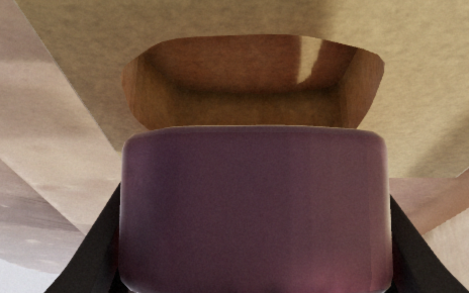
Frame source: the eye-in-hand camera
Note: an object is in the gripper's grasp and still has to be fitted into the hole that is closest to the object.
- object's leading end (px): x=255, y=142
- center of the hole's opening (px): x=254, y=108
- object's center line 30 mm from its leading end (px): x=256, y=256
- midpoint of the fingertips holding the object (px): x=248, y=188
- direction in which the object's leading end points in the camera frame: [0.00, -0.99, 0.13]
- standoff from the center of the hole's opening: 8.2 mm
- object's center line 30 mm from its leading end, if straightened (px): x=257, y=256
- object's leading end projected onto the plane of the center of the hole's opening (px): x=254, y=115
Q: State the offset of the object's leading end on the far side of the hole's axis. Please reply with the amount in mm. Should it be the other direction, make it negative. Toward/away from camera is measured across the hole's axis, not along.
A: 3.9
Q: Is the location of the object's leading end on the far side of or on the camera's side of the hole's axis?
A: far side
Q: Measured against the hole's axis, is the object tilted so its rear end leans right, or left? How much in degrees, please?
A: left, 1°
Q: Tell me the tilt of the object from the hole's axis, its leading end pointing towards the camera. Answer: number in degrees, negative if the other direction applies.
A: 16
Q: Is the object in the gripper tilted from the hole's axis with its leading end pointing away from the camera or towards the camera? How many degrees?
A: towards, 16°
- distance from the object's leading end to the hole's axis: 3.9 mm
